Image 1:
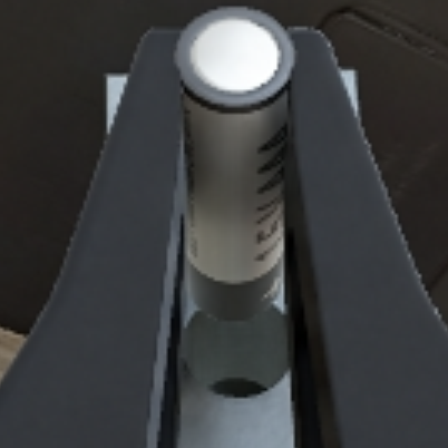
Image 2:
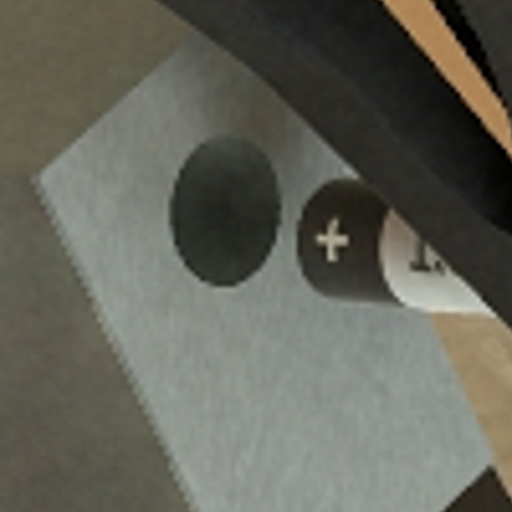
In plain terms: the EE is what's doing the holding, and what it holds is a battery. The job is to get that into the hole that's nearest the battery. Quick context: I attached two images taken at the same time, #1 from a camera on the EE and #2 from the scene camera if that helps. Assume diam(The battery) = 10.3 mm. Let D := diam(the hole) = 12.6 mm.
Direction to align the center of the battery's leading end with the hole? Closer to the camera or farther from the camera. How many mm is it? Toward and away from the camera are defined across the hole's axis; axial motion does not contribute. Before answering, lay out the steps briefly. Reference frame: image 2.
Image 2: leading end at (326, 237), hole at (225, 210)
Image 1: leading end at (233, 285), hole at (238, 344)
Let g be the gap along the axis, d the offset away from image 2's camera, and s the offset downward in image 2
s ≈ 1.6 mm
In image 2 it looks 8.4 mm out along the axis: 0.69 g + 0.72 d = 8.4
In image 1 it looks -0.8 mm across the axis (right is positive): -0.83 d + 0.55 s = -0.8
Solving: g = 10.1 mm, d = 2.0 mm
So: 2.0 mm closer

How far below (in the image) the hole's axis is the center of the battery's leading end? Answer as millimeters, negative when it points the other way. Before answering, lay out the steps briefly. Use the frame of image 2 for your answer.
Leading end at (326, 237), hole at (225, 210)
Gap along the axis ≈ 10.0 mm
Pushed straight in, it lands at (242, 231)
Its miss has a component of 20.0 px down in the image
Scale that way ≈ 12.18 px/mm
Offset = 20.0 / 12.18 = 1.6 mm
So: 1.6

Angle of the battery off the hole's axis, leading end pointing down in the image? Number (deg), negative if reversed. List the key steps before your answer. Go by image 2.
Leading end at (326, 237)
10 mm back along its center line: (414, 244)
If it were straight, that would be at (413, 244)
The difference has a component of 0.6 px down in the image
At about 12.43 px/mm, that's 0.6 / 12.43 = 0.0 mm
Its back end leans asin(0.0 / 10) = 0° that way
So: 0

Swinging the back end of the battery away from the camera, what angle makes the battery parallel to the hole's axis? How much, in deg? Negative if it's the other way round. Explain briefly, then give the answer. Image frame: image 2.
Leading end at (326, 237)
10 mm back along its center line: (414, 244)
If it were straight, that would be at (413, 244)
The difference has a component of 1.4 px farther from the camera
At about 8.79 px/mm, that's 1.4 / 8.79 = 0.2 mm
Its back end leans asin(0.2 / 10) = 1° that way, so its leading end points closer to the camera
So: -1
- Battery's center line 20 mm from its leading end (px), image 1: (234, 194)
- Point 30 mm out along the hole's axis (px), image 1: (243, 220)
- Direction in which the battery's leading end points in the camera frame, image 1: [-0.01, 0.54, 0.84]
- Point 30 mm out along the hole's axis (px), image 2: (485, 228)
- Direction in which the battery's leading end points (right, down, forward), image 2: [-0.70, -0.08, 0.71]
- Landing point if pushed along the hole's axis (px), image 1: (232, 323)

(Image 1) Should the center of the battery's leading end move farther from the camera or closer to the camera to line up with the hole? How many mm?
2.5 mm closer

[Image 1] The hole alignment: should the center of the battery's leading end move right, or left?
Right
